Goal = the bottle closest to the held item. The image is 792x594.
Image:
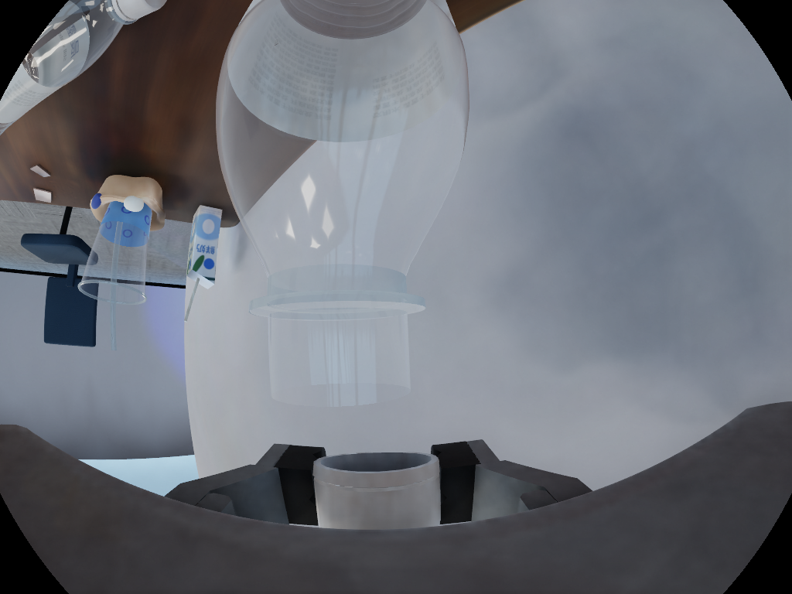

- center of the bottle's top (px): (337, 315)
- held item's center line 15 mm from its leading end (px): (378, 515)
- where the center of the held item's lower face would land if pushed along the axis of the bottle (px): (368, 320)

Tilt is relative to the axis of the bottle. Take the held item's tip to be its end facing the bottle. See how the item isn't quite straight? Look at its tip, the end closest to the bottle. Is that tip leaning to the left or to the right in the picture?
Right

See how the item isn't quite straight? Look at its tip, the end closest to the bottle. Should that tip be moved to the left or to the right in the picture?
Left
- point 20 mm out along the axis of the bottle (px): (342, 420)

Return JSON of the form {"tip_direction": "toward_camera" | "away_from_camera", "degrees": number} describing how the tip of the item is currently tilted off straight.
{"tip_direction": "away_from_camera", "degrees": 12}

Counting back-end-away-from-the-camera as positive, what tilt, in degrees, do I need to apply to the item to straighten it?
12 degrees
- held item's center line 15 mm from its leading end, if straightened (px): (379, 509)
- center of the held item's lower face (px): (376, 460)
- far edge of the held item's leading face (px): (372, 451)
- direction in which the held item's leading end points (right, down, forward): [-0.05, -0.94, 0.35]

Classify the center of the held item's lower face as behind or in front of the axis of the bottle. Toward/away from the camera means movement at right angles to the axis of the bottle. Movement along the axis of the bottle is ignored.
behind

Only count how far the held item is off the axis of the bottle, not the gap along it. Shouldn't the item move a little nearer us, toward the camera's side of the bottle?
Yes
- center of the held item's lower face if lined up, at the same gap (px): (348, 490)
